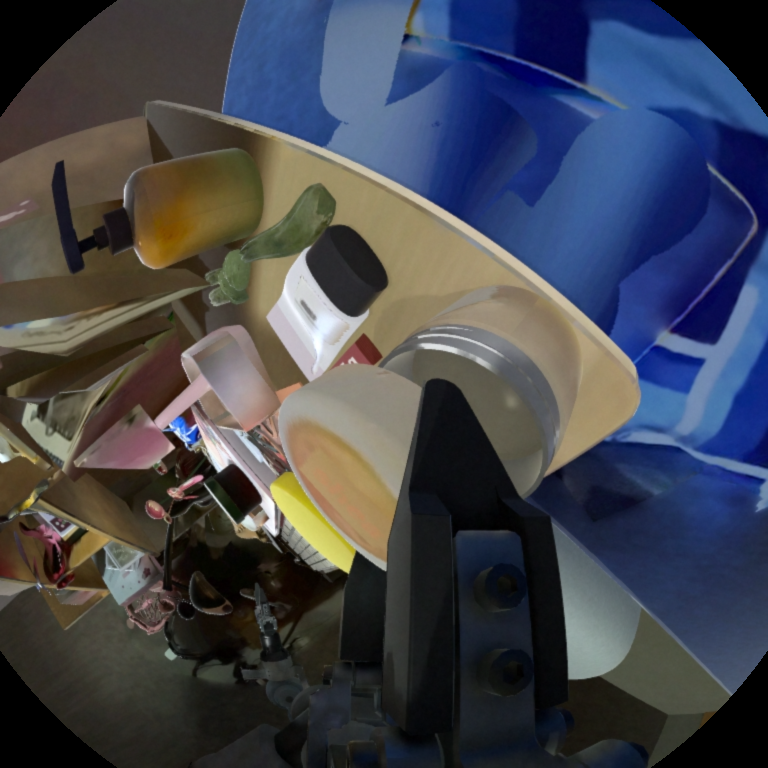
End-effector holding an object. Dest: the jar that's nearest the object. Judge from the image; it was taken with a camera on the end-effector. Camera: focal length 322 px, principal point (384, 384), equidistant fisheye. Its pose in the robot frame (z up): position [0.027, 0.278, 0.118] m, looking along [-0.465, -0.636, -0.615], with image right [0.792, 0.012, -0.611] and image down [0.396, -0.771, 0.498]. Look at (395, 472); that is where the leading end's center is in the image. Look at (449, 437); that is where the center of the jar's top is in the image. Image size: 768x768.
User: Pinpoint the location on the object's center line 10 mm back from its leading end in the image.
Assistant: (372, 494)
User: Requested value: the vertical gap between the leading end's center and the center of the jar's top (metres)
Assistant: 0.018
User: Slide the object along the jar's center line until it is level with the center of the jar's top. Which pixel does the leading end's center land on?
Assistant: (428, 435)
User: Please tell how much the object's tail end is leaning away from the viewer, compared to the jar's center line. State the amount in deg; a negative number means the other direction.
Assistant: -1
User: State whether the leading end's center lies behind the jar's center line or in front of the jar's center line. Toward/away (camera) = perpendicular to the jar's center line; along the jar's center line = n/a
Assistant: Behind
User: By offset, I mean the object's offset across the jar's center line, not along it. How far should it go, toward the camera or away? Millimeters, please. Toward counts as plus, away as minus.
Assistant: +6 mm
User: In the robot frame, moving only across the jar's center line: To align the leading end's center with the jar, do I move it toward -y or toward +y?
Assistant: +y
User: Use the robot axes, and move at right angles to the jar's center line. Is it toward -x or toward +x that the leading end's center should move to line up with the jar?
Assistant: +x
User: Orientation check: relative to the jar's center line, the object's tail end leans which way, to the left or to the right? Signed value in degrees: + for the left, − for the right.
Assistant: 3
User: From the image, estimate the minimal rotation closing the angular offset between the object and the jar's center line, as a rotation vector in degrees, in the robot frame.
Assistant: [2, 3, 0]
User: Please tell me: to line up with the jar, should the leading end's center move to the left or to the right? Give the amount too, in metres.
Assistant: 0.005 m right
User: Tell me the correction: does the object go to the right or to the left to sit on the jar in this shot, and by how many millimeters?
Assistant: To the right, 5 millimeters
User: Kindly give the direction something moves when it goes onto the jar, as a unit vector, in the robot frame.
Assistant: [0.00, 0.00, -1.00]
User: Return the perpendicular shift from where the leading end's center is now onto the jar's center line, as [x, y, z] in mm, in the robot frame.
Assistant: [6.9, 4.1, 0.0]
